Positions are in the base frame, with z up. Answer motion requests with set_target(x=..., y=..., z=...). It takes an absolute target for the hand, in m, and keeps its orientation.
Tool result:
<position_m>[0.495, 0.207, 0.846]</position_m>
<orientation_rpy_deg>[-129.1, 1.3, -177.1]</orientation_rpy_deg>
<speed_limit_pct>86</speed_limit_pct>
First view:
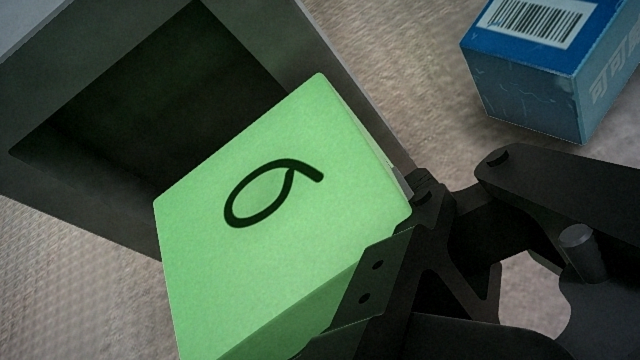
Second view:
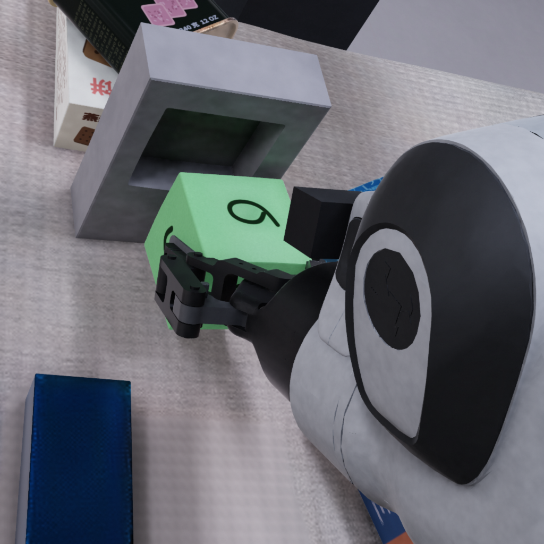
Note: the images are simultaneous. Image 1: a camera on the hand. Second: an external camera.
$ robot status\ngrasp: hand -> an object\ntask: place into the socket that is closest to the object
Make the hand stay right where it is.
set_target(x=0.495, y=0.207, z=0.846)
